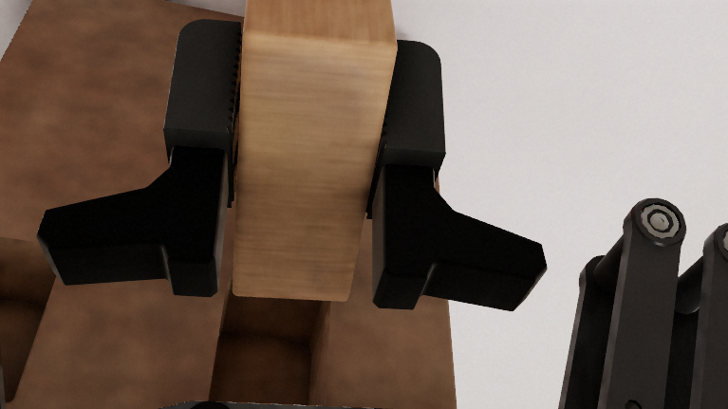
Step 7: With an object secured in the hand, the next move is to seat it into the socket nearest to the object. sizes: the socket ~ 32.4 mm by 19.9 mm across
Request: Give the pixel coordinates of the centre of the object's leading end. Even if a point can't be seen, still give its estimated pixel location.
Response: [292, 228]
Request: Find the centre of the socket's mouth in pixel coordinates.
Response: [273, 351]
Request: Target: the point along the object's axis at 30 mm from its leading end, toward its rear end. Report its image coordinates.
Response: [309, 72]
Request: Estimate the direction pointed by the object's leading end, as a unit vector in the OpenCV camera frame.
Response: [-0.14, 0.71, 0.69]
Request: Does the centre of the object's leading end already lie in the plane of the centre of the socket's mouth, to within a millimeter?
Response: No
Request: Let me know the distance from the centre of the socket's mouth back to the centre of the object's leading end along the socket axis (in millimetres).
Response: 27 mm
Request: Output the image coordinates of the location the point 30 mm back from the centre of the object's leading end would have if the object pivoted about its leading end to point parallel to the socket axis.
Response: [330, 80]
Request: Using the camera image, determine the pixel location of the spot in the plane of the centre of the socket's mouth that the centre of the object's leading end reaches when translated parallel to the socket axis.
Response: [266, 326]
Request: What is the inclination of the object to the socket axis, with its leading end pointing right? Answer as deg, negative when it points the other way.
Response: 6
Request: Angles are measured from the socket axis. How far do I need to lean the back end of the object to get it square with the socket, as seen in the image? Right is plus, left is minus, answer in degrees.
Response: 6°
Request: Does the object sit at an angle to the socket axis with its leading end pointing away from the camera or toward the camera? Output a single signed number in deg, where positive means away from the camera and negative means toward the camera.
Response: -1
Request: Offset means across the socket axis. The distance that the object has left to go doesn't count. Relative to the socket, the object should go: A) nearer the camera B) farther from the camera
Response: A
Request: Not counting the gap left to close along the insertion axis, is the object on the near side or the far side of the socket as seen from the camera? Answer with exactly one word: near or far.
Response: far
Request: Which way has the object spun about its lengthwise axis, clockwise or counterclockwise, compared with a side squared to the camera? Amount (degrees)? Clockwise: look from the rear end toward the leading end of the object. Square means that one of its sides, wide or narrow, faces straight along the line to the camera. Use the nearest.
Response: Counterclockwise, 4°
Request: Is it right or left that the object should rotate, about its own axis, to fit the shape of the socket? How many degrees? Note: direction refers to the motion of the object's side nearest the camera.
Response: Left, 3°
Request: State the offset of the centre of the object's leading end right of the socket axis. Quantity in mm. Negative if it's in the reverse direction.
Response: -2
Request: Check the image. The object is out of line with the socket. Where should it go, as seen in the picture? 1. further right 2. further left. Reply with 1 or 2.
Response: 1
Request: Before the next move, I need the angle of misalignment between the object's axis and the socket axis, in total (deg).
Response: 6°
